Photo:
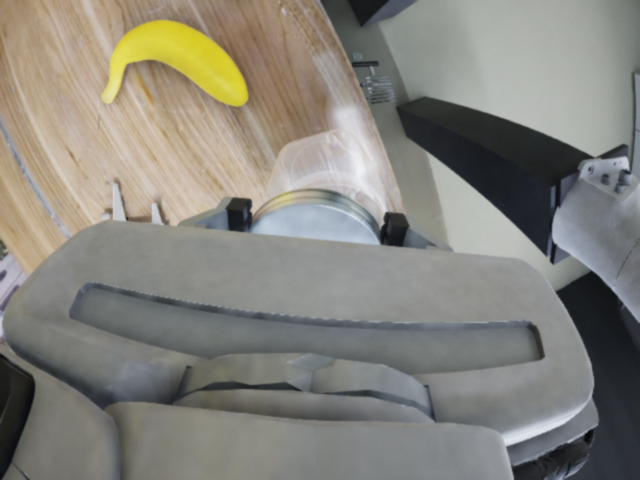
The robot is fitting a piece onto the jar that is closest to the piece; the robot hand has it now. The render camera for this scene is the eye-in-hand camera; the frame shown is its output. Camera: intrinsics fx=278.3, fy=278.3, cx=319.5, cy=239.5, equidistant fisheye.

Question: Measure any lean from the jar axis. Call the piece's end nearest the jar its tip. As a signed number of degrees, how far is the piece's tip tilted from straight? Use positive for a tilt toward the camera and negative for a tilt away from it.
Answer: +4.8°

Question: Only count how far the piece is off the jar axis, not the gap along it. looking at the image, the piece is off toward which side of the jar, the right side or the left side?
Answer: the left side

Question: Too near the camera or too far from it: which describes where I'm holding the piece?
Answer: Too near the camera.

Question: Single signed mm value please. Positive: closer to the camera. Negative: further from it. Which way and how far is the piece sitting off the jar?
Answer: 1.5

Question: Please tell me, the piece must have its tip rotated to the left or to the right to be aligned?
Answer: To the left.

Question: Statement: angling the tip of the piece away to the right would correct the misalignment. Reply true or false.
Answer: false
